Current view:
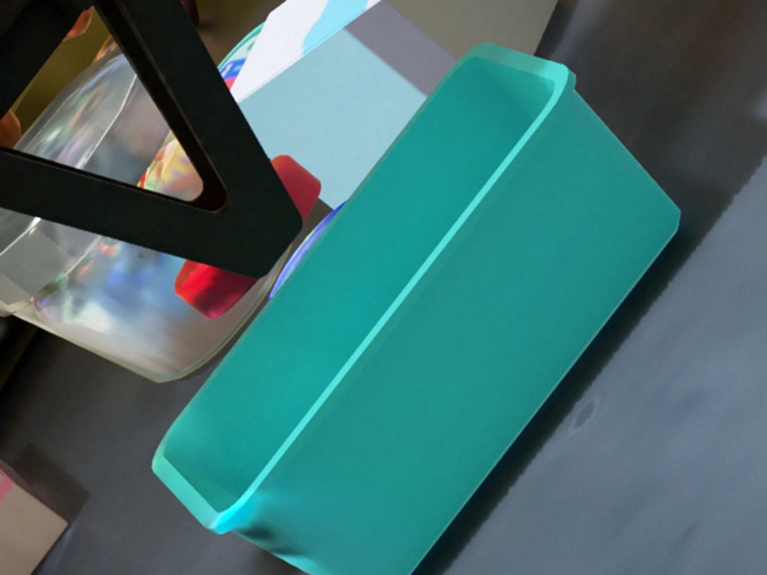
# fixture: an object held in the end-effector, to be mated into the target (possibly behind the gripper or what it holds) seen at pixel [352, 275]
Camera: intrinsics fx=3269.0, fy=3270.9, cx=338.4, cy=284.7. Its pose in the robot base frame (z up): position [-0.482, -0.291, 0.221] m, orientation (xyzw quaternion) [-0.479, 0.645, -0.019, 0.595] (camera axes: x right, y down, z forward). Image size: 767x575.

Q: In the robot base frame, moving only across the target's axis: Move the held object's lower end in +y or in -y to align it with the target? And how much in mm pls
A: -y, 22 mm

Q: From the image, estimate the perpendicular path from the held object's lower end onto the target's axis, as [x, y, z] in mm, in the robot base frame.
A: [-19.4, -21.8, 0.0]

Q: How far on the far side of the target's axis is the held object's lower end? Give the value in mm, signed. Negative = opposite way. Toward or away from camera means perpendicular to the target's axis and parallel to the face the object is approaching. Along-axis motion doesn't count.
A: 28

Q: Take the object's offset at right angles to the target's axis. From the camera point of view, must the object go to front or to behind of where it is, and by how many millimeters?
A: To front, 28 mm

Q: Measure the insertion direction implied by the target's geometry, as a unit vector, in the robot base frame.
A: [0.00, 0.00, -1.00]

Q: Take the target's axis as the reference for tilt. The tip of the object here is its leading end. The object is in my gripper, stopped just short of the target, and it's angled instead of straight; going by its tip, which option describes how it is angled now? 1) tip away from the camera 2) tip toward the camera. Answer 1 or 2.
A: 2

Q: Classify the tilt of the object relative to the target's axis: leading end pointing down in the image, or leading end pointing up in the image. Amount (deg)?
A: down, 1°

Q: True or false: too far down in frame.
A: True

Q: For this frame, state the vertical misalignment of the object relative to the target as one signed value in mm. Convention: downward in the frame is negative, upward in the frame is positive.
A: -7 mm
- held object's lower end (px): (266, 251)
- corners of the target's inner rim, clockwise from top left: (468, 53), (564, 83), (224, 521), (159, 452)
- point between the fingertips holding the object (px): (270, 245)
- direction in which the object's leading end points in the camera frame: [0.76, 0.62, 0.17]
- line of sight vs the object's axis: 82°

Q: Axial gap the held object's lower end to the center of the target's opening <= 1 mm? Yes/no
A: no
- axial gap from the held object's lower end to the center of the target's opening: 9 mm
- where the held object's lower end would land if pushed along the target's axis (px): (298, 277)
